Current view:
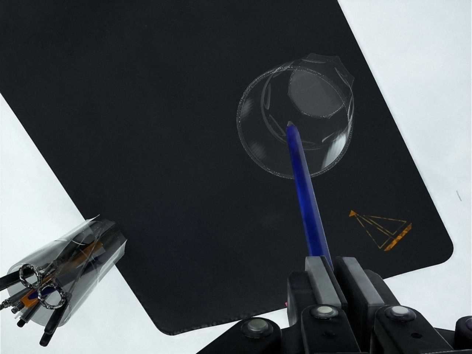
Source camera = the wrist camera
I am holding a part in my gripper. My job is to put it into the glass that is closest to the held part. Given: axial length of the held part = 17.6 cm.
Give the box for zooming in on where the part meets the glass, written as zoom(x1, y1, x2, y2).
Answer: zoom(190, 30, 400, 240)
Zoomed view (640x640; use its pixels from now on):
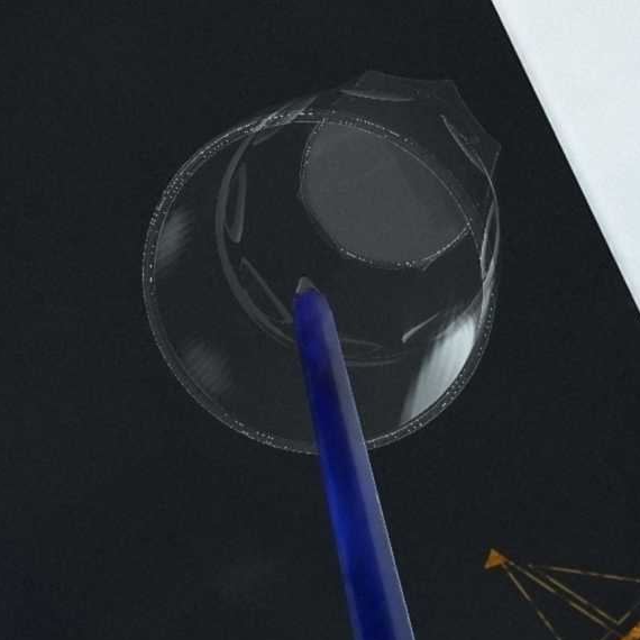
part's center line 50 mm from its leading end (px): (326, 380)
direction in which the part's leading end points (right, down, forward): [0.01, -0.50, 0.87]
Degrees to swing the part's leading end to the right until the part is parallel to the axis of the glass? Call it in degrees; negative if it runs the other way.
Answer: 17.3
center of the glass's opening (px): (311, 291)
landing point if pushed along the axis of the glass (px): (306, 268)
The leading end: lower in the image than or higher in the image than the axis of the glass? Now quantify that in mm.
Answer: higher, 4.9 mm
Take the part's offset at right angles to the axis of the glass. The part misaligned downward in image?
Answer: No
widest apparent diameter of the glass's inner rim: 336 px
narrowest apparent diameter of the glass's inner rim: 316 px
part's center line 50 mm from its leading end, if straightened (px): (244, 350)
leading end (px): (302, 274)
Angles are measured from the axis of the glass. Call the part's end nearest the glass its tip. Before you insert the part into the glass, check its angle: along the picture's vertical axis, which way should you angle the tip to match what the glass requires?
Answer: Down
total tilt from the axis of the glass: 18.3°
